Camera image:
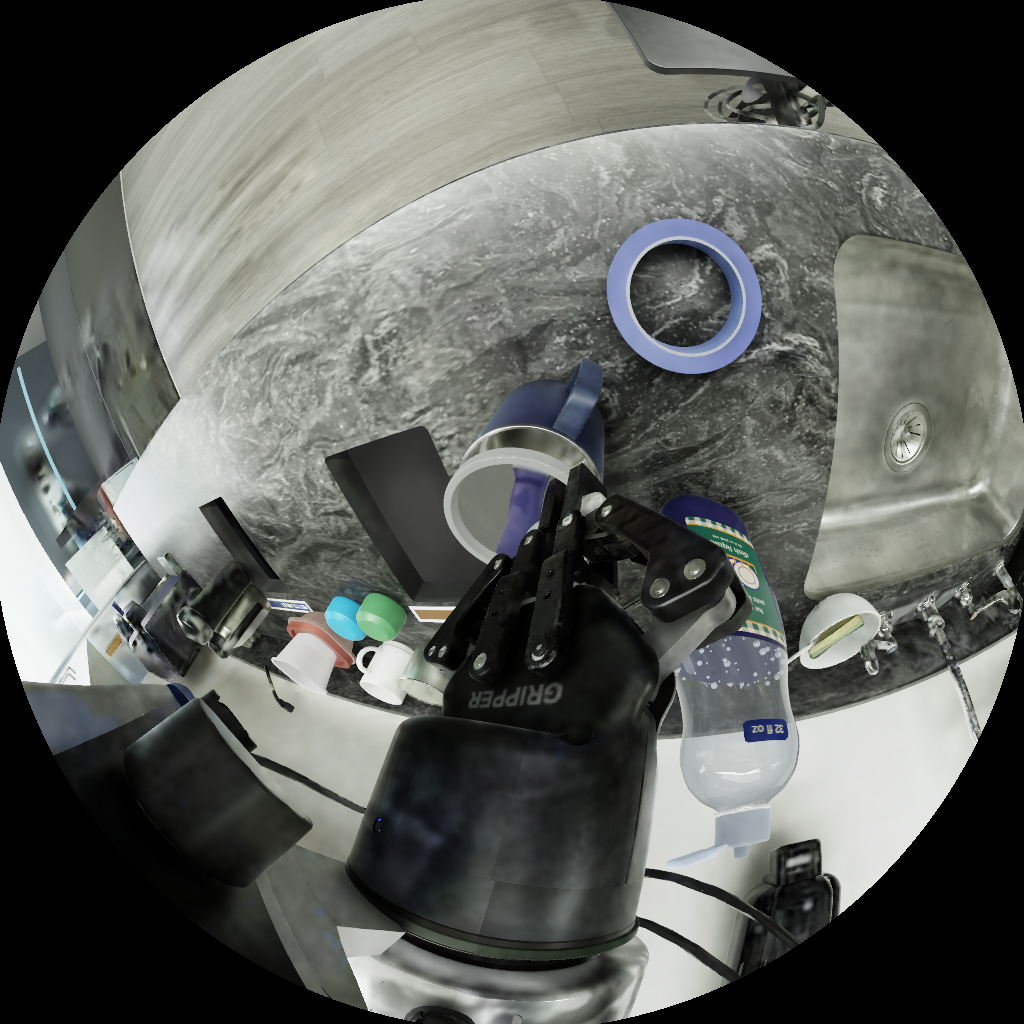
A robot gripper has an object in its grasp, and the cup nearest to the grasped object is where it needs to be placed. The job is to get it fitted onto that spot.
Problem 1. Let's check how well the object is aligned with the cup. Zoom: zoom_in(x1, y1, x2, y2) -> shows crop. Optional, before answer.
zoom_in(390, 360, 670, 640)
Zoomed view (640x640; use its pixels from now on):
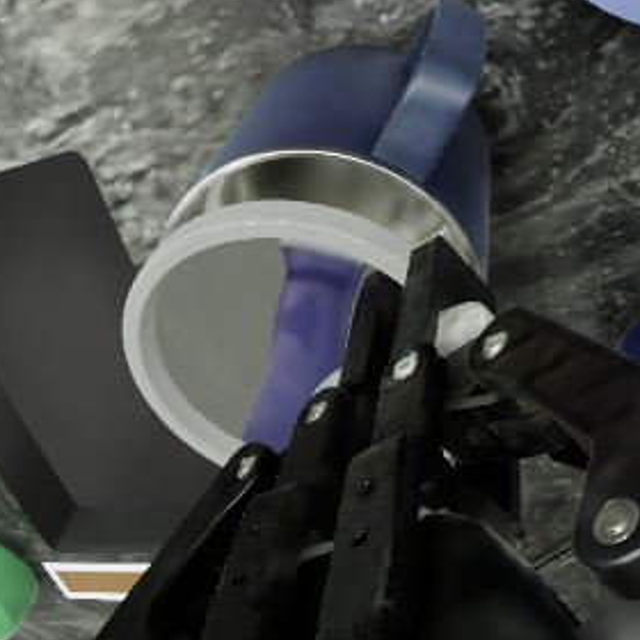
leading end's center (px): (302, 355)
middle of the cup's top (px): (314, 307)
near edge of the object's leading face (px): (351, 211)
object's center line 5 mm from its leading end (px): (297, 368)
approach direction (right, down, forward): [0.23, -0.59, 0.78]
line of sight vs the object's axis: 44°
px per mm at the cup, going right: 3.9
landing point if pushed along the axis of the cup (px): (311, 327)
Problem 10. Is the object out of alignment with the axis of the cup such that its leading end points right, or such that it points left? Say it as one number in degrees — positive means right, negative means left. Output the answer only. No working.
0
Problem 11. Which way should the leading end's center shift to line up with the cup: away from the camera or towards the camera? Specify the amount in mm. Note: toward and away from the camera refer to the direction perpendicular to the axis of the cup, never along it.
6.2 mm towards
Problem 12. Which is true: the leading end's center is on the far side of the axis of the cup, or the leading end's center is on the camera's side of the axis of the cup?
far side
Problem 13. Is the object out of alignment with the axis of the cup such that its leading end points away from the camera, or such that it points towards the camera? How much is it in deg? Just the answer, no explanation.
5° towards
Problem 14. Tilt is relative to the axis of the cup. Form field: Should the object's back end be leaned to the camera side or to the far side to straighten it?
The back end should be leaned 5° to the camera side.
